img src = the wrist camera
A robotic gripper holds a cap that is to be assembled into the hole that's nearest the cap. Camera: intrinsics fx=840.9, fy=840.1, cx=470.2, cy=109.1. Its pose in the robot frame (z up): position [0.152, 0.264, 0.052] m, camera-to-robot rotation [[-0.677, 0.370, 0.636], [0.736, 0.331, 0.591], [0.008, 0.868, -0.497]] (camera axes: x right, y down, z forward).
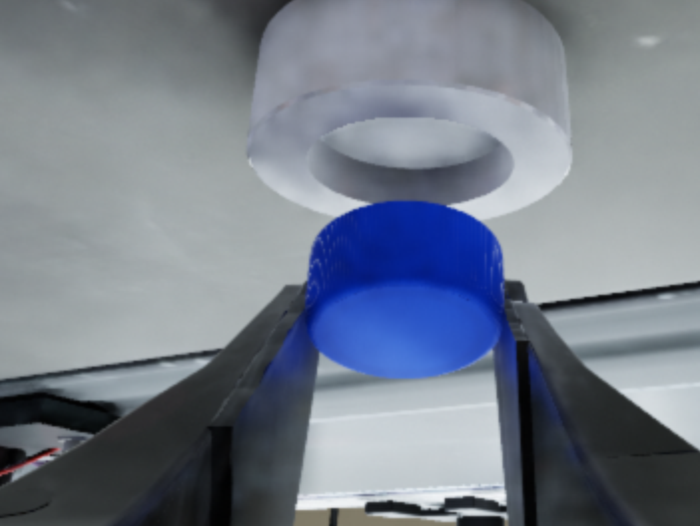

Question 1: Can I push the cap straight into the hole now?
Not yet. Tilt the cap's tail end 16° to the far side, pivoting on its leading end. Shift the cap 2.6 mm to the near side. Then guide it straight in.
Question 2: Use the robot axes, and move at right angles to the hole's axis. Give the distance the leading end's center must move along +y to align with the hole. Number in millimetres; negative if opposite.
-1.5
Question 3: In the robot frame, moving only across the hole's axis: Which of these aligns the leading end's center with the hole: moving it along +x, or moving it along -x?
-x
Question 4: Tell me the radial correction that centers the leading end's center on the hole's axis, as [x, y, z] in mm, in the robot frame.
[-2.1, -1.5, 0.0]
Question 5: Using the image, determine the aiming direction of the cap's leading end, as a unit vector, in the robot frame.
[0.21, 0.17, -0.96]
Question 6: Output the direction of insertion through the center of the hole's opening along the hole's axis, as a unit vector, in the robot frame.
[0.00, 0.00, -1.00]
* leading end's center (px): (407, 261)
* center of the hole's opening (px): (411, 166)
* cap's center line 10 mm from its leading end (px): (405, 315)
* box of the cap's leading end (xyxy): [309, 200, 502, 313]
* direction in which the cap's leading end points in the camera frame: [-0.03, -0.70, 0.71]
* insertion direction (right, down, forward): [-0.01, -0.87, 0.50]
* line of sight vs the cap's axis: 55°
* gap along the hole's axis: 15.8 mm
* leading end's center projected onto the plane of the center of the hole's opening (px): (409, 173)
